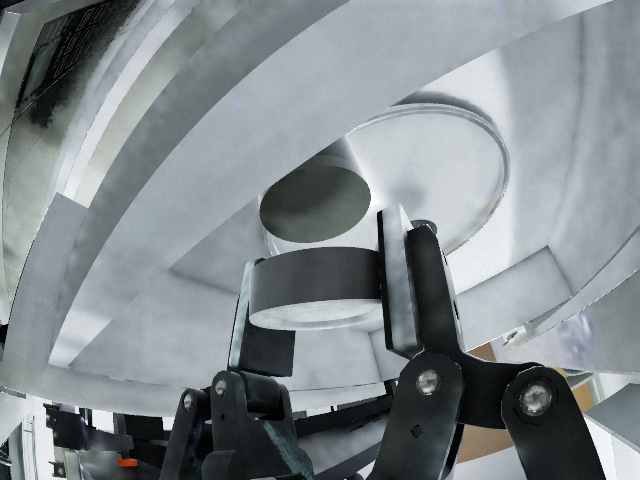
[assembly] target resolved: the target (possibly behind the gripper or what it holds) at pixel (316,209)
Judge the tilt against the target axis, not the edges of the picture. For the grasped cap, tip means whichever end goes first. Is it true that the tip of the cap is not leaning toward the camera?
No

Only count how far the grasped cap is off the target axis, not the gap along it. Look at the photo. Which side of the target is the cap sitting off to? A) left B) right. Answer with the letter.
A

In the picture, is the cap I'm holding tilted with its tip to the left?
No

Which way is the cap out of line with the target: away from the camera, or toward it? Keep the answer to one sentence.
It is out of line toward the camera.

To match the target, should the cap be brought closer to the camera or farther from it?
Farther
